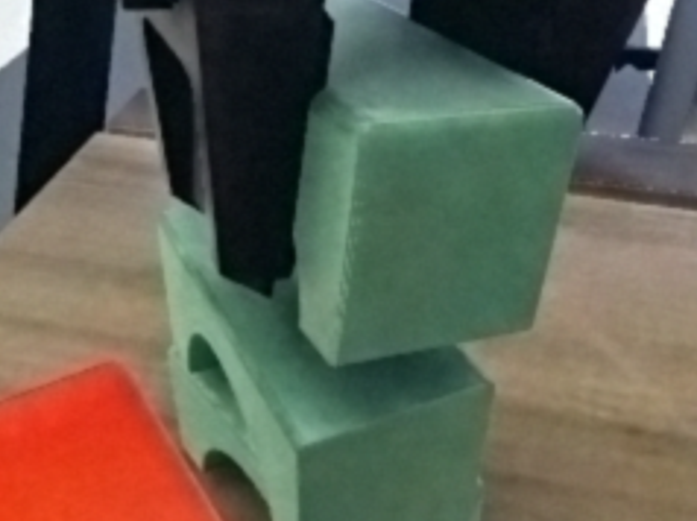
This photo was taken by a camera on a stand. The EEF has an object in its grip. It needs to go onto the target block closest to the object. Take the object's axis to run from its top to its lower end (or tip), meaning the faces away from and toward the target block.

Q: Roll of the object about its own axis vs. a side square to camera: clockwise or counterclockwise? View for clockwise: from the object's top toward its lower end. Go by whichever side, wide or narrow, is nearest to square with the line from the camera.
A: Counterclockwise
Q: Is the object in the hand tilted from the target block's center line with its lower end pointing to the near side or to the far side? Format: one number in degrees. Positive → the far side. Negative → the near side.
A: -7
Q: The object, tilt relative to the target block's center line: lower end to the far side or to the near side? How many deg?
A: 7° to the near side
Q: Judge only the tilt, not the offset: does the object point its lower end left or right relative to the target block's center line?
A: Left
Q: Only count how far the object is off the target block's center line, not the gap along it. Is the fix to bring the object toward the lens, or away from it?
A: Toward the lens, 1.7 mm.
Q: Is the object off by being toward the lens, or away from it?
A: Away from the lens, 1.7 mm.
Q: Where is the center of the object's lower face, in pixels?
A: [335, 243]
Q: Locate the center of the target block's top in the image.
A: [308, 286]
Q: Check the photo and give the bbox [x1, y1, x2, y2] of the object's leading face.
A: [184, 158, 534, 374]
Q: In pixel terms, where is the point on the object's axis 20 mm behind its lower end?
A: [347, 112]
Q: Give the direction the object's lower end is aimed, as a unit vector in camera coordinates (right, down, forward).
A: [-0.06, 0.82, 0.56]
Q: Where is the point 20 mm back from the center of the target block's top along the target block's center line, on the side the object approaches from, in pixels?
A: [306, 170]
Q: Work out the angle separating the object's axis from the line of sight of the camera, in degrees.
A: 63
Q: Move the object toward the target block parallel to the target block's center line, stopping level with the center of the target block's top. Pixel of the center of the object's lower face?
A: [335, 279]
